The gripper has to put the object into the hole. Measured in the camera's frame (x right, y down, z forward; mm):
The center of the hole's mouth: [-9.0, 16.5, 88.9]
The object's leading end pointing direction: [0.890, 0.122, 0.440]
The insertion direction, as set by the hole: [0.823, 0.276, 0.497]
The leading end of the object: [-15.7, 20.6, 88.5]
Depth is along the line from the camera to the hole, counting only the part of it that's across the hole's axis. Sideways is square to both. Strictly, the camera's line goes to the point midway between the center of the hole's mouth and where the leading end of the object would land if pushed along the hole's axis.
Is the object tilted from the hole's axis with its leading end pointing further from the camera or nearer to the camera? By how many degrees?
Nearer, 6 deg

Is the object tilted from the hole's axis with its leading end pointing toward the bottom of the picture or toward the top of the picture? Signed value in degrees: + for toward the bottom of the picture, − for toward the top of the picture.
-8

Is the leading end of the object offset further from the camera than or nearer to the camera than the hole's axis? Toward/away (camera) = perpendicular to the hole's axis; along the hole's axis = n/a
Further

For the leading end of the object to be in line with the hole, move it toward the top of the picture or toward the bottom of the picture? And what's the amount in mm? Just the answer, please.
Up, 5.3 mm
